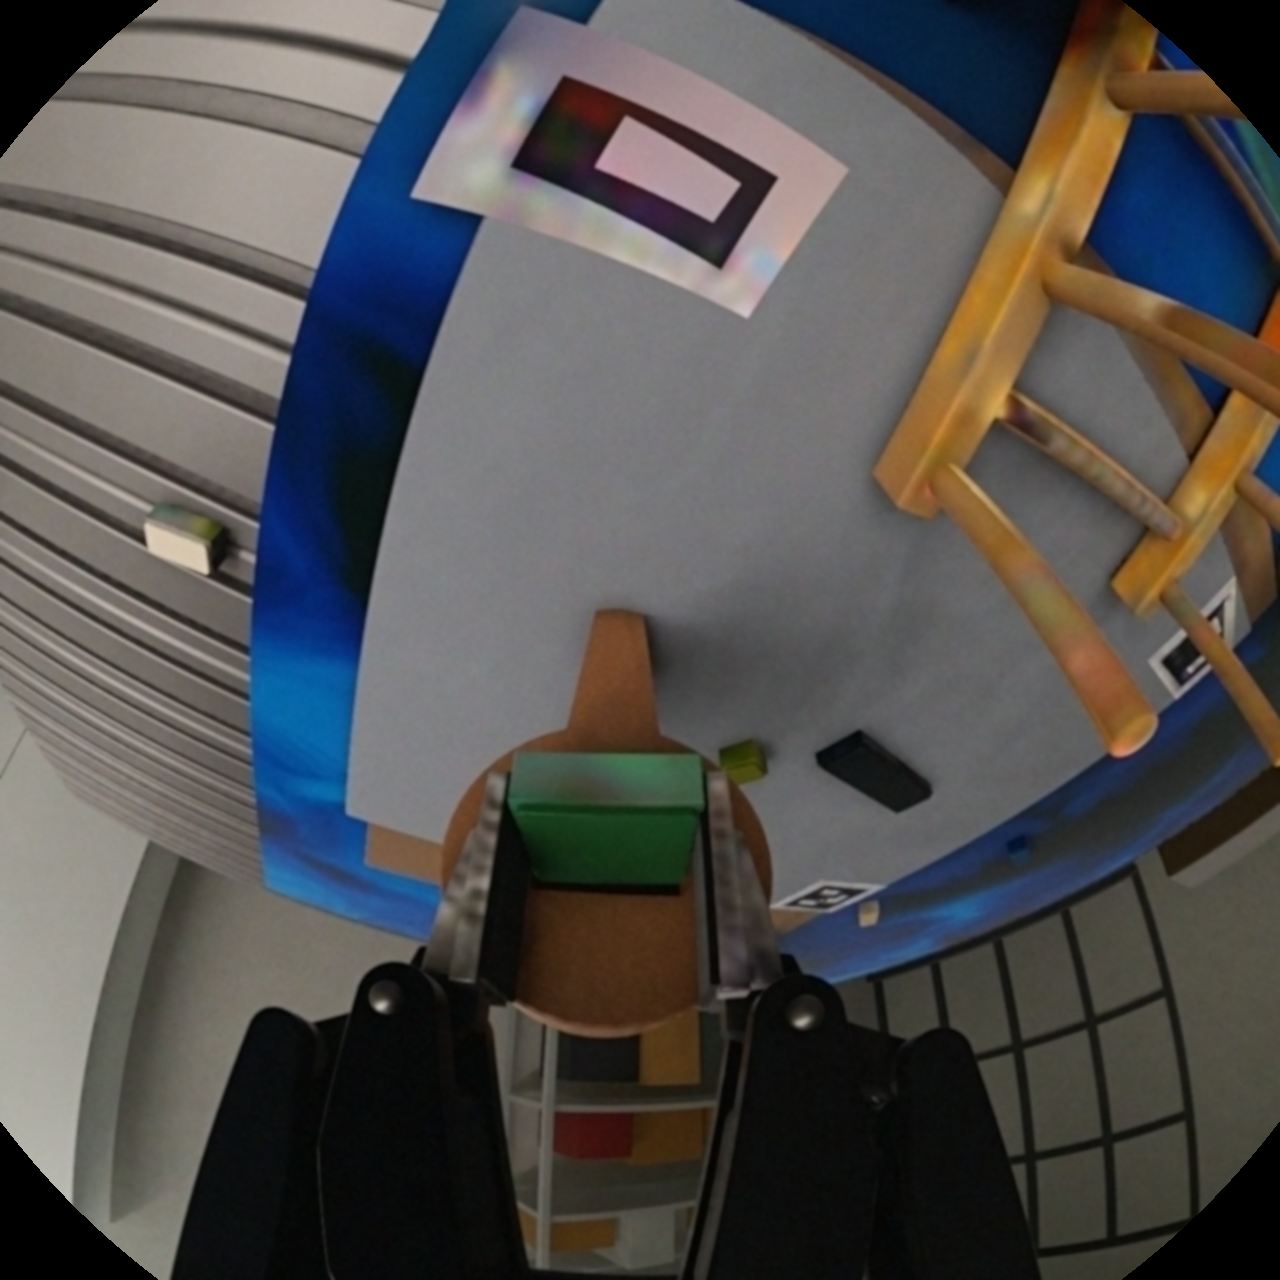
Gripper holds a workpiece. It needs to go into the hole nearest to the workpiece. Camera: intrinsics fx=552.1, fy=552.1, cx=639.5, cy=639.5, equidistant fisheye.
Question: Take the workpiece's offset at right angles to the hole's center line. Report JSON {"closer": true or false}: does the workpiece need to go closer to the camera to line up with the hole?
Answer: {"closer": false}

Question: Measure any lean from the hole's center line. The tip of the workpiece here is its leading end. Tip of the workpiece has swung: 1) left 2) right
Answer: 2

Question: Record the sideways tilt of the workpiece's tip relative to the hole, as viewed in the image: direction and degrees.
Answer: Right, 4°

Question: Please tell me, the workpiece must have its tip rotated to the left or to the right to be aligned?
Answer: To the left.

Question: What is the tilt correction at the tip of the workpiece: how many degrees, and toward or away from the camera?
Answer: 2° away from the camera

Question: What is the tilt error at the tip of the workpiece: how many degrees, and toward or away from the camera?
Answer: 2° toward the camera

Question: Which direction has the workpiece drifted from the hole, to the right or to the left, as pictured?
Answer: It has drifted to the right.
